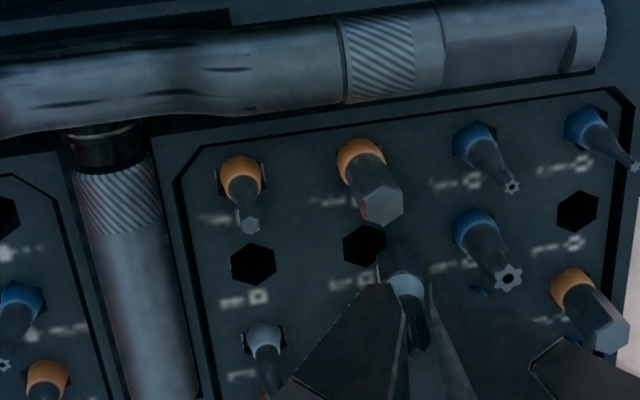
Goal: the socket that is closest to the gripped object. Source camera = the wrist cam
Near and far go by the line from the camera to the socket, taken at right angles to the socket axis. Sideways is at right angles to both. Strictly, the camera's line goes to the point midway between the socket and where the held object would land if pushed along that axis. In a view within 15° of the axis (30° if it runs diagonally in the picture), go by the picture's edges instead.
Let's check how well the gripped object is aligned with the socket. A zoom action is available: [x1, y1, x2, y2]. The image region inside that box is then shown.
[300, 130, 570, 400]
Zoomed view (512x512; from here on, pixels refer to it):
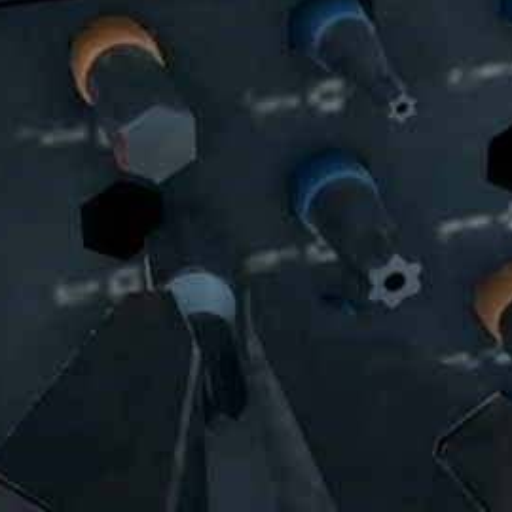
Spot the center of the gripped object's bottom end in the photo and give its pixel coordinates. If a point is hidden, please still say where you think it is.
(182, 251)
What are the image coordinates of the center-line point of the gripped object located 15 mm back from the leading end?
(202, 343)
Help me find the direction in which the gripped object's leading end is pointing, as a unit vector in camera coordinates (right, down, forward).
[0.00, -0.37, 0.93]
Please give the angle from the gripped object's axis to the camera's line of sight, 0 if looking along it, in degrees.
27
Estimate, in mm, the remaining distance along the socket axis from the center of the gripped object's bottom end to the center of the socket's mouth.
2.7 mm
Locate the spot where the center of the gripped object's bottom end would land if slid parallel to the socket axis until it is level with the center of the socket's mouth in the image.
(174, 233)
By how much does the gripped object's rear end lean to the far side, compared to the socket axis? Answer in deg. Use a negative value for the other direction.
-9
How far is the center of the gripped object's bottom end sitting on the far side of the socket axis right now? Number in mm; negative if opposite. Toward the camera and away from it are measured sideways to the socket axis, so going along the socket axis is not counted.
3.4
